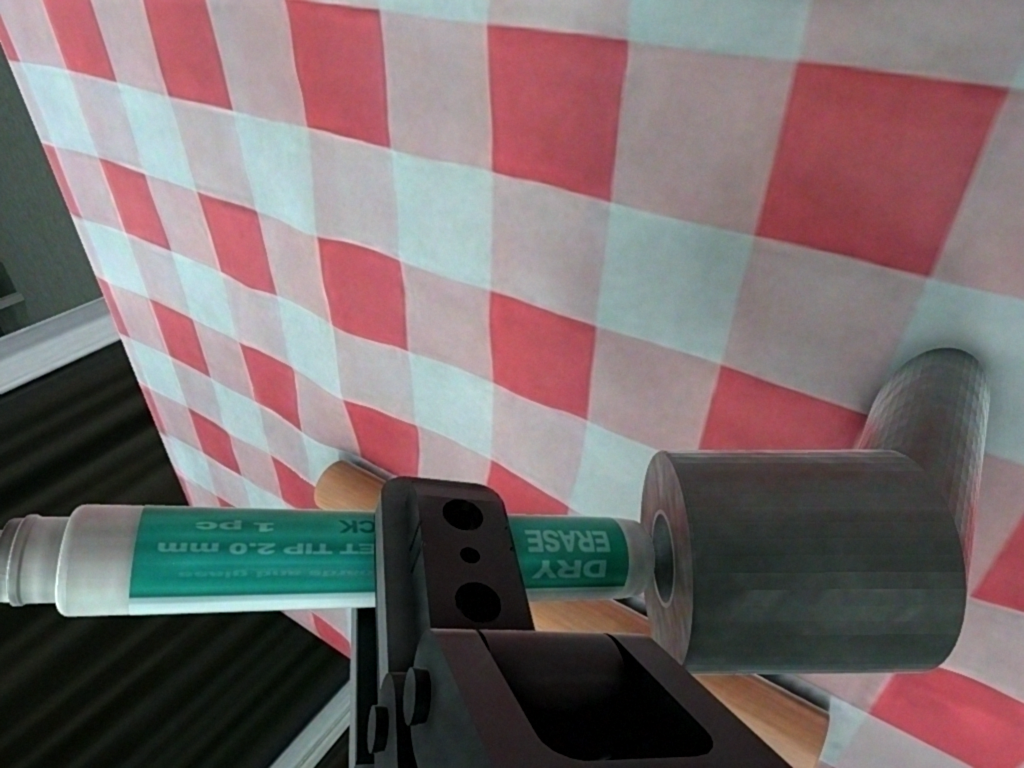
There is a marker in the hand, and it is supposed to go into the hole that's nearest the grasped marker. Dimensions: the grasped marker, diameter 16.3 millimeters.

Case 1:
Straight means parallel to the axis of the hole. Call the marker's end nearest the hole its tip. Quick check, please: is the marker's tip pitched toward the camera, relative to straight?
No
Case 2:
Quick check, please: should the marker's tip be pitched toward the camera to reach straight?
Yes
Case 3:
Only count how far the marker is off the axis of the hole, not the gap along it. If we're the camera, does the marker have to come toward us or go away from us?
toward us
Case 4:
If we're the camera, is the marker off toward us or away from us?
away from us
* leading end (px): (635, 557)
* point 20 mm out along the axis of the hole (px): (562, 558)
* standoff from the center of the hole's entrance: 4.4 mm
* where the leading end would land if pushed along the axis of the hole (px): (657, 557)
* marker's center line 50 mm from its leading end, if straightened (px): (393, 558)
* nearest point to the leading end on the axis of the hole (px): (640, 557)
